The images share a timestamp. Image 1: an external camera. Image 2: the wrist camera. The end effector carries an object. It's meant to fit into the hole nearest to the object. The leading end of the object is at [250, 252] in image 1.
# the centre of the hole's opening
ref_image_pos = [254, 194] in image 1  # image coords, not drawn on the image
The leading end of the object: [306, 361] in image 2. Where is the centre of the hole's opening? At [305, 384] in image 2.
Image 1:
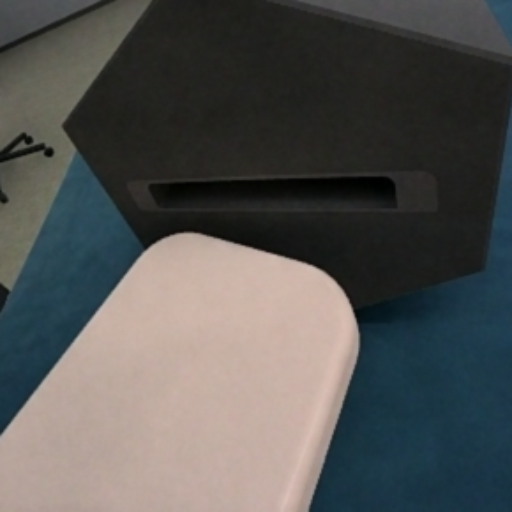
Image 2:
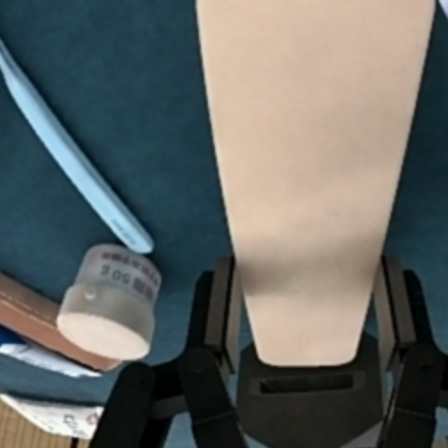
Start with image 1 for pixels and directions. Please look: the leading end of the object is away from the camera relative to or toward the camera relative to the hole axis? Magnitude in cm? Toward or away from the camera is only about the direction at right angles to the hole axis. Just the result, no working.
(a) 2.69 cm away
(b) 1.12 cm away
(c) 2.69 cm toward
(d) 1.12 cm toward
b
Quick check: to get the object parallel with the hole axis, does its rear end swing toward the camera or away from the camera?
Toward
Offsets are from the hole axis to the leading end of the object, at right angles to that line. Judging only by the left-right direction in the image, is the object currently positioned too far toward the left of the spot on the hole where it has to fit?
No
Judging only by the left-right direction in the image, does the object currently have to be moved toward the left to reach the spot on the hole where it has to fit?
Yes
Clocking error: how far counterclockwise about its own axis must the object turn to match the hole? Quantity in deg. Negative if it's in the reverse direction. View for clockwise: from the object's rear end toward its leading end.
-2
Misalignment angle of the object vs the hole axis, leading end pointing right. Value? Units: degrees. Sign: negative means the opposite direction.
15
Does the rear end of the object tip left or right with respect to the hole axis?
Left
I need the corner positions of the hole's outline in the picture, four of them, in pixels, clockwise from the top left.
[144, 183], [395, 174], [397, 208], [159, 208]
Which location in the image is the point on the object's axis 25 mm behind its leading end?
[191, 354]
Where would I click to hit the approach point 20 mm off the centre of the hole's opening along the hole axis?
[234, 275]
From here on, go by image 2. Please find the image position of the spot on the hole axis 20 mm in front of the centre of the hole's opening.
[295, 372]
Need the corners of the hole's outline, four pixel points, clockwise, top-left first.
[260, 379], [353, 373], [354, 388], [259, 394]
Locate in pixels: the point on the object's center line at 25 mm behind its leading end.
[306, 343]
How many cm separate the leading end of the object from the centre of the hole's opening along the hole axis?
0.71 cm
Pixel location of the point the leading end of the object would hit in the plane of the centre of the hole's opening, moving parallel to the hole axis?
[310, 366]
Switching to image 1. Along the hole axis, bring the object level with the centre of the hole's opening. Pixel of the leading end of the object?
[256, 227]
